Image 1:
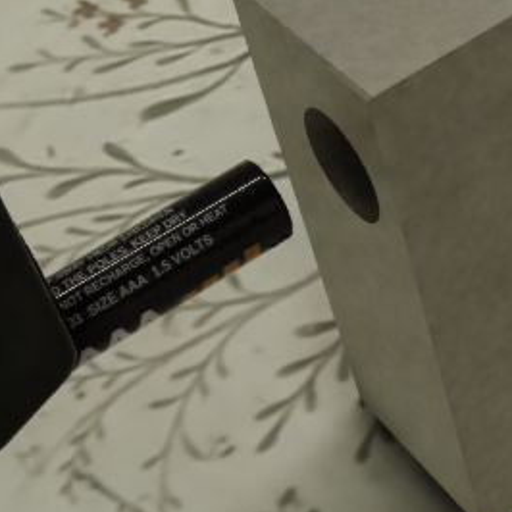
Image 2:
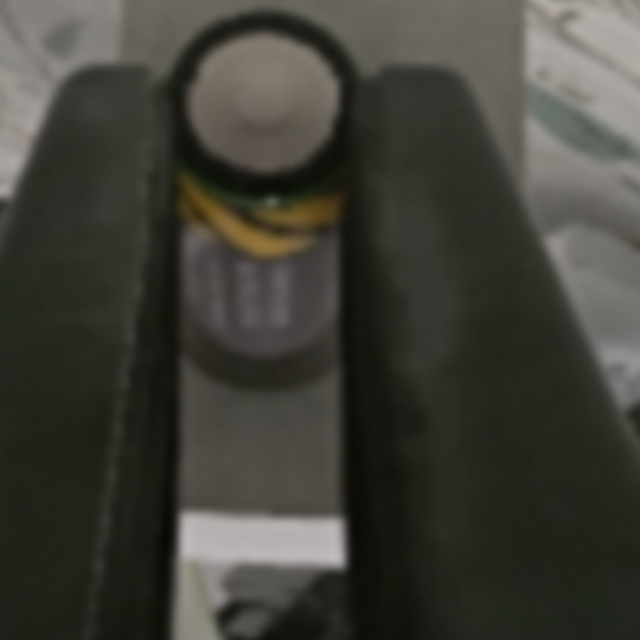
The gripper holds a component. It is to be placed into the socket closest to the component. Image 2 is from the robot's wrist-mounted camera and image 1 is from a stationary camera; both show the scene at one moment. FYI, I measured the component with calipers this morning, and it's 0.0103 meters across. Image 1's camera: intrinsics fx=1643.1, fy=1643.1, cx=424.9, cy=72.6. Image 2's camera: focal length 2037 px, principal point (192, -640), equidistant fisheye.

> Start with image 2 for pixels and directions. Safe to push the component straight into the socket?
Yes. It's lined up and straight, so slide it straight in.
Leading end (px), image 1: (272, 195)
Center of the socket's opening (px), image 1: (341, 165)
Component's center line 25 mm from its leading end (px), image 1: (80, 311)
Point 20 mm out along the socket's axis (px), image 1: (194, 253)
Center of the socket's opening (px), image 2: (266, 291)
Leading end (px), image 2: (264, 286)
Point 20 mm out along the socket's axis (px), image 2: (266, 229)
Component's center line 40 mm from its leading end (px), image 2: (264, 120)
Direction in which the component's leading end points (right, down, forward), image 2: [0.03, 0.62, 0.78]
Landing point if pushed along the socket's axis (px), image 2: (264, 311)
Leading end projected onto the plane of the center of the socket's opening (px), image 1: (338, 155)
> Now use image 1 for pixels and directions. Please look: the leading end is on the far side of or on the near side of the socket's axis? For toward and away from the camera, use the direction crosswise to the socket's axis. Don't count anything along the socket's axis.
Near side
